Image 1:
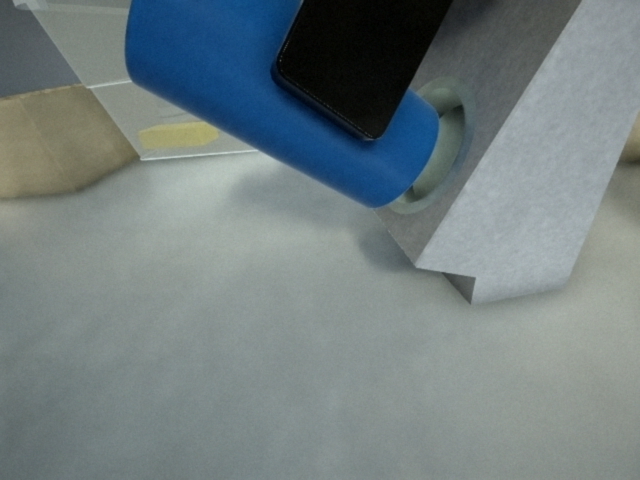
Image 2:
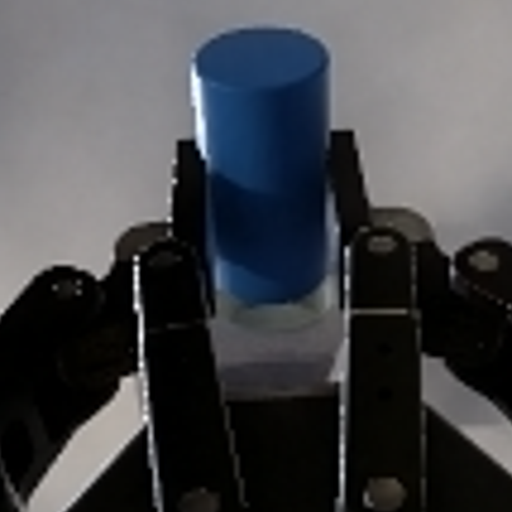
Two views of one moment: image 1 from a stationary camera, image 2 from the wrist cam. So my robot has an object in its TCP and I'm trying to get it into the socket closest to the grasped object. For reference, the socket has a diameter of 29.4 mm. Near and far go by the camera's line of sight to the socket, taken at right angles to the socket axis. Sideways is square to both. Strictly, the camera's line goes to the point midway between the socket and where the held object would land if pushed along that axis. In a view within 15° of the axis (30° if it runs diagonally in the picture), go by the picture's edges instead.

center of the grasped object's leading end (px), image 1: (395, 159)
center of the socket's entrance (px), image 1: (417, 147)
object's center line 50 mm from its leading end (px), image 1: (201, 33)
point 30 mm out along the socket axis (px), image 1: (311, 110)
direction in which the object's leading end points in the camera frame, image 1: [0.84, 0.37, 0.40]
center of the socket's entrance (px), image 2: (273, 297)
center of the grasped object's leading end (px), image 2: (271, 267)
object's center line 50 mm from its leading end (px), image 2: (262, 86)
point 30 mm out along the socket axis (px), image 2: (266, 182)
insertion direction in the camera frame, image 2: [0.05, 0.88, 0.47]
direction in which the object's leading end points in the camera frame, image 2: [0.02, 0.76, 0.65]
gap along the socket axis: 6 mm
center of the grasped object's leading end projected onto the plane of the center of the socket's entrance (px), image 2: (272, 288)
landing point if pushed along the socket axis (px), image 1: (412, 164)

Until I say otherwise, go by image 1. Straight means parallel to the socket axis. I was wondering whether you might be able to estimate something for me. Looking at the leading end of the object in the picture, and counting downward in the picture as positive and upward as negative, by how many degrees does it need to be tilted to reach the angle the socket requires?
-12°

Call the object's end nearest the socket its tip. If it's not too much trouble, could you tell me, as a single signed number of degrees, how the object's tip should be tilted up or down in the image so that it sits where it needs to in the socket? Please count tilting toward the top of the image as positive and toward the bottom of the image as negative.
+12°

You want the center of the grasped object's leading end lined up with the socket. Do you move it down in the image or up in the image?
up
